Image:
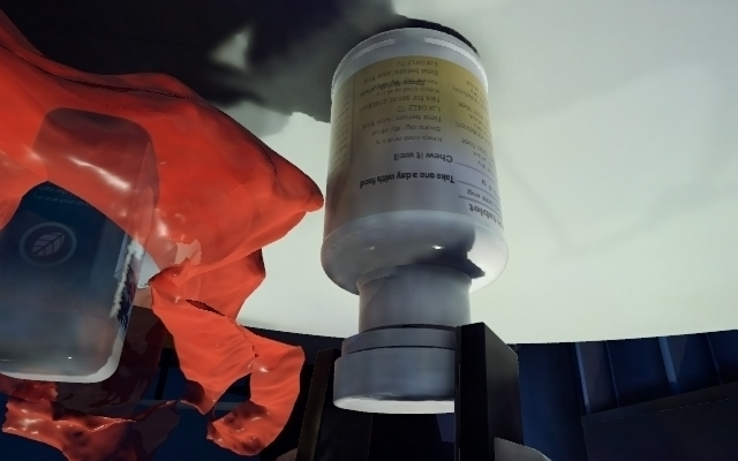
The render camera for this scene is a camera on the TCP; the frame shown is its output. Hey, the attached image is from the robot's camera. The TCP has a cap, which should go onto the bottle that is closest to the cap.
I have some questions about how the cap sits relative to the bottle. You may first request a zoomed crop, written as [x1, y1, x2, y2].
[280, 230, 490, 440]
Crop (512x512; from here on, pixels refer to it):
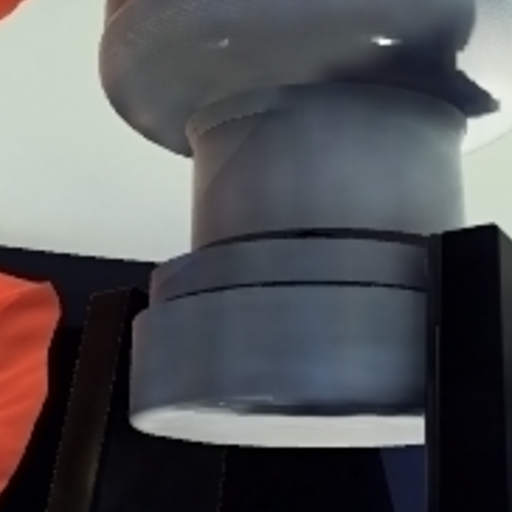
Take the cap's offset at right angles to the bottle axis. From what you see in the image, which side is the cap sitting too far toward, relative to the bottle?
The left
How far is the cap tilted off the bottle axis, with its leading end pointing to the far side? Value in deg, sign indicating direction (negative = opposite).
2
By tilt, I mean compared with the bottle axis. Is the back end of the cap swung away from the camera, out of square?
No
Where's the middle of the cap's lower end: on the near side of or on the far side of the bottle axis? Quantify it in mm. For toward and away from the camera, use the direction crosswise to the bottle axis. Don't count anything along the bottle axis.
2 mm to the near side
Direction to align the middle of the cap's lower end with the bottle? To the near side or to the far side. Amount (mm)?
2 mm to the far side
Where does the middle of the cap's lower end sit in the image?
(311, 281)
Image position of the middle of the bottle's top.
(328, 261)
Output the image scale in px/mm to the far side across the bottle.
1.9
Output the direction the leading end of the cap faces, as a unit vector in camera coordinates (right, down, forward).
[0.01, -0.89, 0.46]
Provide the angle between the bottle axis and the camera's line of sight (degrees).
78
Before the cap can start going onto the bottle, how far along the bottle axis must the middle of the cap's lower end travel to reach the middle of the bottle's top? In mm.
3 mm
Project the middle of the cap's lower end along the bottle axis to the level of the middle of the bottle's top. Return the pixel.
(311, 258)
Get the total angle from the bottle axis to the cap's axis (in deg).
2
